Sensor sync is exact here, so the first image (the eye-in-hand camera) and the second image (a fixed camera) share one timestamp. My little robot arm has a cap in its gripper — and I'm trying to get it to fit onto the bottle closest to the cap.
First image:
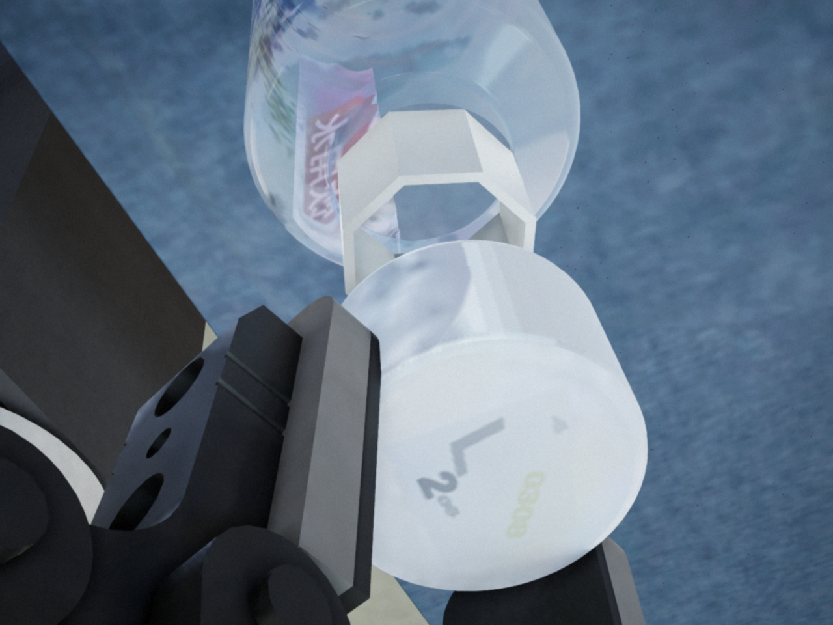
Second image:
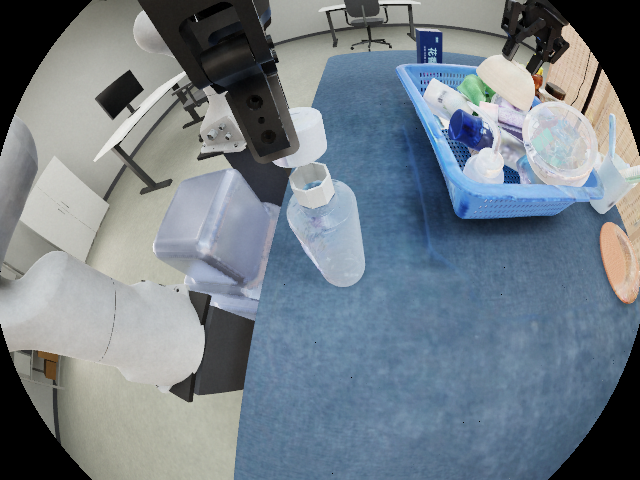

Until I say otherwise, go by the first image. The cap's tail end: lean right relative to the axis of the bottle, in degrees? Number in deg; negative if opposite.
1
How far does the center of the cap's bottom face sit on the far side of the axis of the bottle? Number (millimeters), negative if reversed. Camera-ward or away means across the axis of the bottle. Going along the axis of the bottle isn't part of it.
-0.3
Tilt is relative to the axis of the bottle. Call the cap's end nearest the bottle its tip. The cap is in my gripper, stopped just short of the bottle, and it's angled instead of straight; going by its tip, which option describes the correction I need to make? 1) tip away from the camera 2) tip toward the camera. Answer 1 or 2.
2
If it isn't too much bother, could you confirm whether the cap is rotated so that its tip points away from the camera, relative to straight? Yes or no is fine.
Yes
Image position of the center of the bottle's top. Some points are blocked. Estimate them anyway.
[440, 258]
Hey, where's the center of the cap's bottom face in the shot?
[460, 359]
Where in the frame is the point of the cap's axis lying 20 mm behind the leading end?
[486, 472]
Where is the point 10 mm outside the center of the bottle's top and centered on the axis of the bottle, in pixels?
[449, 304]
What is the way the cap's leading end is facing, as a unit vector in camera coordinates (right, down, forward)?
[-0.09, -0.52, 0.85]
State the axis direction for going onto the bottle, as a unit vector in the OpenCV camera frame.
[-0.09, -0.62, 0.78]
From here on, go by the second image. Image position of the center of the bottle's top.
[308, 175]
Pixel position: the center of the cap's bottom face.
[299, 151]
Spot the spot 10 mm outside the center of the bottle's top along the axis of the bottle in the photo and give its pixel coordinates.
[304, 164]
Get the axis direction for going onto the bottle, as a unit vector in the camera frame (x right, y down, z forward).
[0.24, 0.47, 0.85]
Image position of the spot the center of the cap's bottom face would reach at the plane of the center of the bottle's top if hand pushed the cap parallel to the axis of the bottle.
[309, 175]
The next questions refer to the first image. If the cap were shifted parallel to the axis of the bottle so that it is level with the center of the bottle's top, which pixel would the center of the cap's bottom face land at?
[440, 256]
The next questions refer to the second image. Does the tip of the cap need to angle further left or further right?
Further right
